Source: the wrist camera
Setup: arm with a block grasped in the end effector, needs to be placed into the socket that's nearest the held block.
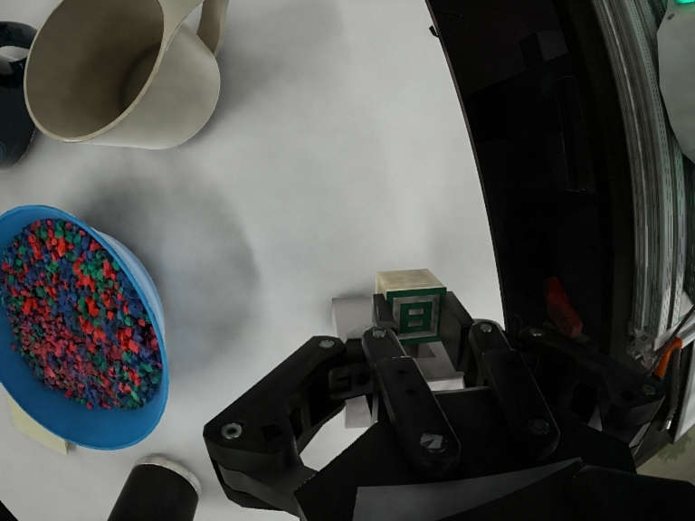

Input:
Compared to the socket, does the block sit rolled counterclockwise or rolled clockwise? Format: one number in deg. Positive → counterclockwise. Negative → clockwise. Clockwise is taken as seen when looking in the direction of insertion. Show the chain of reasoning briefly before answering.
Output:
Across its leading end, its midline runs from (379, 333) to (433, 328)
Matched to the socket, that would run from (379, 332) to (433, 328)
So it's rolled about 1° counterclockwise
=> 1

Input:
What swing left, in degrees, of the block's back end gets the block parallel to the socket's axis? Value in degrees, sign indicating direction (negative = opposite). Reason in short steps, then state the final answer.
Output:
Leading end at (407, 330)
20 mm back along its center line: (408, 294)
If it were straight, that would be at (409, 293)
The difference has a component of 0.7 px left
At about 2.04 px/mm, that's 0.7 / 2.04 = 0.3 mm
Its back end leans asin(0.3 / 20) = 1° that way, so its leading end points right
=> -1

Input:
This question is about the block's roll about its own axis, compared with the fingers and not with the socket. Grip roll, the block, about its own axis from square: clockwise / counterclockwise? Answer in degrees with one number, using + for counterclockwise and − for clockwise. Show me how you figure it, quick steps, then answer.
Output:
Across its leading end, its midline runs from (379, 333) to (433, 328)
Square in the fingers, that would run from (379, 331) to (433, 329)
So it's rolled about 6° counterclockwise
=> 6

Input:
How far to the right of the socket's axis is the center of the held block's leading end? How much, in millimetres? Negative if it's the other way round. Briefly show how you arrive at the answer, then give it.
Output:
Leading end at (407, 330), socket at (400, 345)
Gap along the axis ≈ 8.5 mm
Pushed straight in, it lands at (405, 345)
Its miss has a component of 5.7 px right
Scale that way ≈ 1.93 px/mm
Offset = 5.7 / 1.93 = 3.0 mm
=> 3.0

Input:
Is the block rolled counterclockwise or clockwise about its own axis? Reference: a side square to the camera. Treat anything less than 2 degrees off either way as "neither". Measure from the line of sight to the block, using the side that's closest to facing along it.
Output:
Counterclockwise
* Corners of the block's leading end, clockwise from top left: (374, 320), (424, 316), (442, 341), (385, 347)
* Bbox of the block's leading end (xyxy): [374, 316, 442, 347]
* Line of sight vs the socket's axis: 63 degrees
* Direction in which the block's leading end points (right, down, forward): [0.02, 0.95, 0.30]
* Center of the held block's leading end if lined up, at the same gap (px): (401, 330)
